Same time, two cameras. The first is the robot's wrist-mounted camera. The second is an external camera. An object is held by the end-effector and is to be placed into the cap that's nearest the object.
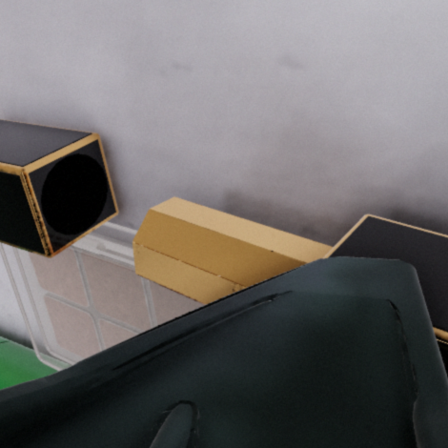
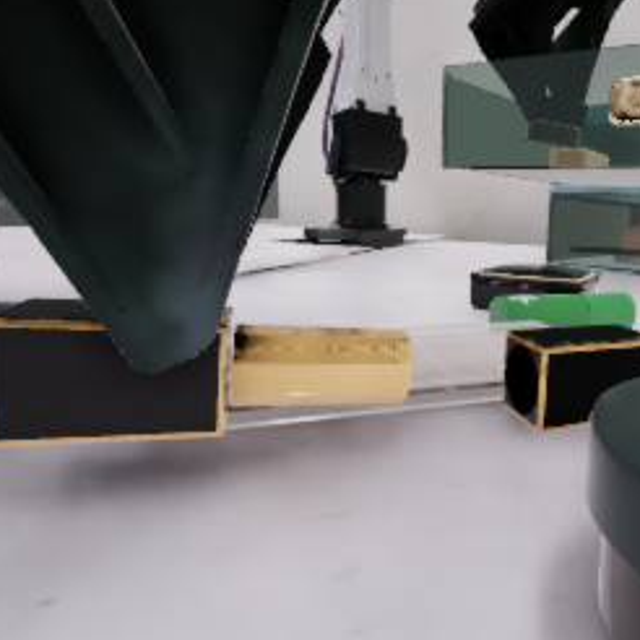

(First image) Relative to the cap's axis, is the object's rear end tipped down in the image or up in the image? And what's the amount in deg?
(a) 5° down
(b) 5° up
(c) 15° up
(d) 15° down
a
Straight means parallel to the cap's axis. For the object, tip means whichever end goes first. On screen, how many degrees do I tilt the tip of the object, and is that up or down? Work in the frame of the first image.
5°, down
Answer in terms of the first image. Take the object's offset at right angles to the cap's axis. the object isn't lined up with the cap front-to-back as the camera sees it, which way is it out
forward, toward the camera
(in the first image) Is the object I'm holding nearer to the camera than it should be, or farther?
It's nearer than it should be.
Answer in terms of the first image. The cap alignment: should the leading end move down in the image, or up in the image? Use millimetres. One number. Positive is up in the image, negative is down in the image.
5
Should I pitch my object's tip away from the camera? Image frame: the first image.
No.
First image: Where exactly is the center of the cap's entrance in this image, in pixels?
(76, 194)
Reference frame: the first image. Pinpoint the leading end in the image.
(165, 240)
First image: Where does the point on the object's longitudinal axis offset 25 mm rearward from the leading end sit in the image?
(272, 280)
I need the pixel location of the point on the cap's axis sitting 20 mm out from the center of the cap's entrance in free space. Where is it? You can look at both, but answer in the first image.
(141, 209)
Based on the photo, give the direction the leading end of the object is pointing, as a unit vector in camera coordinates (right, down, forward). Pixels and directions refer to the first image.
[-0.82, -0.23, 0.52]
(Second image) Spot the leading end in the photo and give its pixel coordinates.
(403, 365)
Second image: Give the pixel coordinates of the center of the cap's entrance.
(521, 379)
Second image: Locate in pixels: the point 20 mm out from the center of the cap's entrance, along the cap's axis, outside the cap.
(449, 386)
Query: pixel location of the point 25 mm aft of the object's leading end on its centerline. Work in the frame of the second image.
(288, 365)
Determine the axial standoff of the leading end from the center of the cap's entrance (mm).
31 mm
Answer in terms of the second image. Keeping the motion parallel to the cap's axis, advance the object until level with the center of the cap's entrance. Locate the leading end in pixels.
(519, 356)
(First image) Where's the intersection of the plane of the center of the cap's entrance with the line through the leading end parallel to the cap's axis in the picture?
(57, 212)
